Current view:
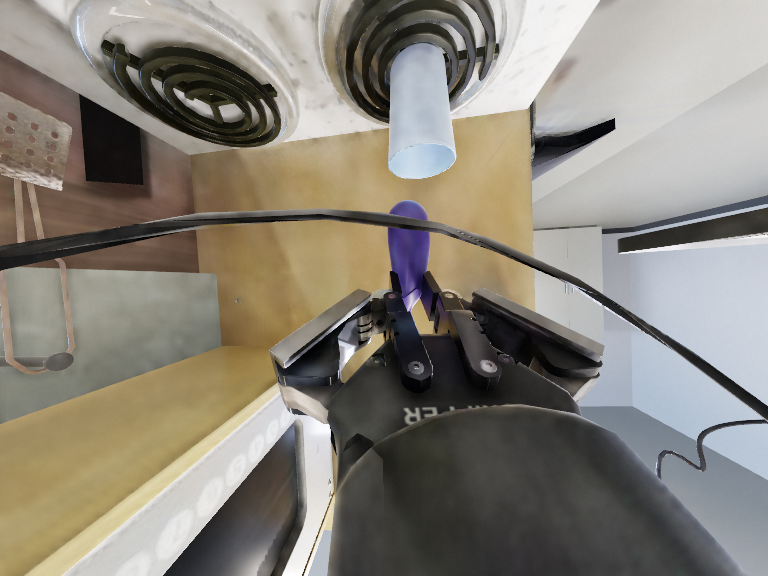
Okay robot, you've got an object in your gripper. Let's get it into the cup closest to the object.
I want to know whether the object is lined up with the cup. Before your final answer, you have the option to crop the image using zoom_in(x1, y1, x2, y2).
zoom_in(300, 50, 600, 350)
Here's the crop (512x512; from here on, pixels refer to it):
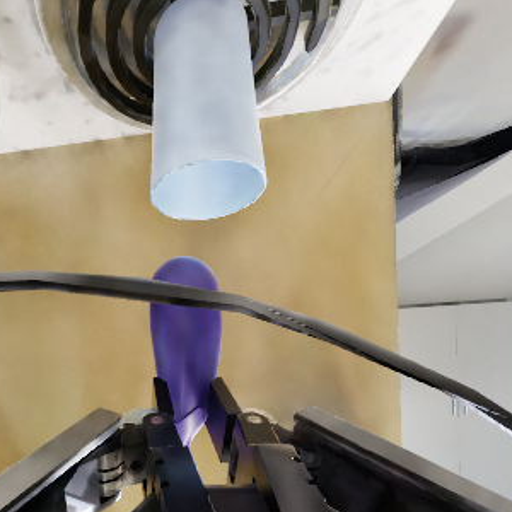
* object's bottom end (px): (181, 256)
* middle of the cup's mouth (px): (207, 193)
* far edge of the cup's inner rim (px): (206, 218)
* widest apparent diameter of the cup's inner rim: 113 px
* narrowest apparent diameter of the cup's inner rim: 56 px
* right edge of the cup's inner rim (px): (263, 186)
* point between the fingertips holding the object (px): (185, 393)
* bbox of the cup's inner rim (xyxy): [153, 161, 263, 219]
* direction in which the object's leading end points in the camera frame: [-0.06, -0.99, -0.13]
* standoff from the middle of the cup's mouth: 25.8 mm
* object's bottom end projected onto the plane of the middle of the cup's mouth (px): (178, 196)
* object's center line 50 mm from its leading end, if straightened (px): (187, 373)
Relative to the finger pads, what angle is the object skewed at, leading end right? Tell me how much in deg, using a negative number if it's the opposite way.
-4
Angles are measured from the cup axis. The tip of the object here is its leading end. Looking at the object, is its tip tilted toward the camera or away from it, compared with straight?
toward
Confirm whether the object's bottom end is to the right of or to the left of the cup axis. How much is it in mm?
left, 12.0 mm
